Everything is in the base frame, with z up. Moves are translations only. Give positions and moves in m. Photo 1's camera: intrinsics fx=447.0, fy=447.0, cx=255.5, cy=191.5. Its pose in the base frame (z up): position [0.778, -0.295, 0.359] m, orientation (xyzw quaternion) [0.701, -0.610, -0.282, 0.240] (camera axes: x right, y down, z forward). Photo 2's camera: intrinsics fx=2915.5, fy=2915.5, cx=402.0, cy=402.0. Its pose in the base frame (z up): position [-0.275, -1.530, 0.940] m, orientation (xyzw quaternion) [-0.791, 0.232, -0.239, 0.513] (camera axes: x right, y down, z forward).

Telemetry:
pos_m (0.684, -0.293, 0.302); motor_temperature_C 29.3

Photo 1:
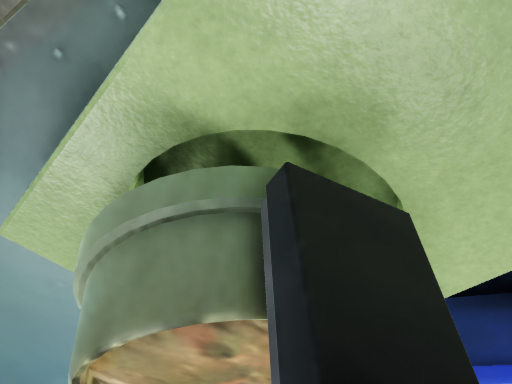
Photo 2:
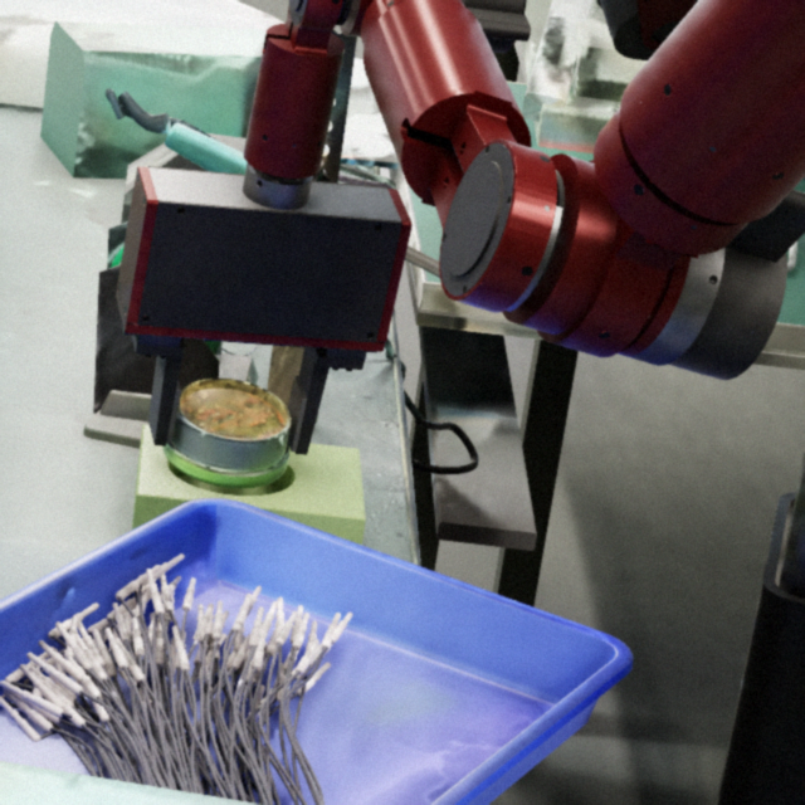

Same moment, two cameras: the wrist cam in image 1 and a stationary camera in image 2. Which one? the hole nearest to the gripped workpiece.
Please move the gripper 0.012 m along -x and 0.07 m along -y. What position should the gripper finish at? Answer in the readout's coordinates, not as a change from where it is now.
(0.672, -0.363, 0.302)
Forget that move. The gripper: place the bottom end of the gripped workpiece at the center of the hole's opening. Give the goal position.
(0.685, -0.300, 0.295)
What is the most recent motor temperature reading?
29.3 C
